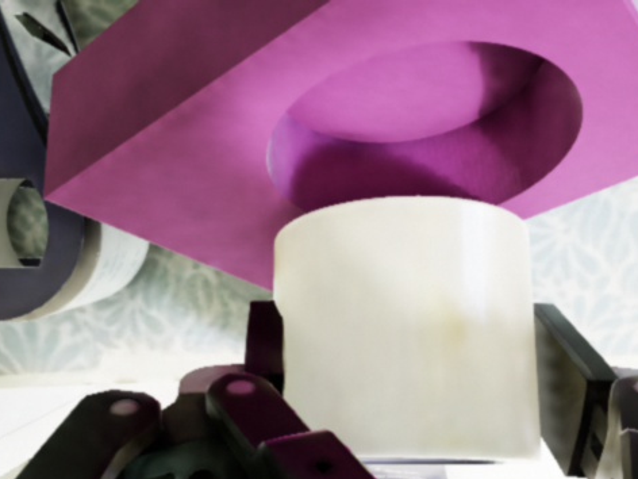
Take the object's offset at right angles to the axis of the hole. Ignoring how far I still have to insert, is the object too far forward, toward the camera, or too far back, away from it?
It's too far back.

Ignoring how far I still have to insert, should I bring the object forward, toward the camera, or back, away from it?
I should bring it forward.

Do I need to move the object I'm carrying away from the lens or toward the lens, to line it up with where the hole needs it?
I need to move it toward the lens.

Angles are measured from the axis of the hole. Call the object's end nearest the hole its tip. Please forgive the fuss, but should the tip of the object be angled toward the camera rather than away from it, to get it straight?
No

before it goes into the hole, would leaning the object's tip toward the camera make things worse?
yes

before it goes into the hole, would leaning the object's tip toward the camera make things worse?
yes

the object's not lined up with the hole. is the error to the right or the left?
to the left

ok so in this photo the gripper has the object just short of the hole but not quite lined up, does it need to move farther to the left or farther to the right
farther to the right

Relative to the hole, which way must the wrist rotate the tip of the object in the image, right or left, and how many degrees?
Left, 5.6 degrees

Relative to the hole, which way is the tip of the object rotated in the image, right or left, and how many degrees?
Right, 5.6 degrees
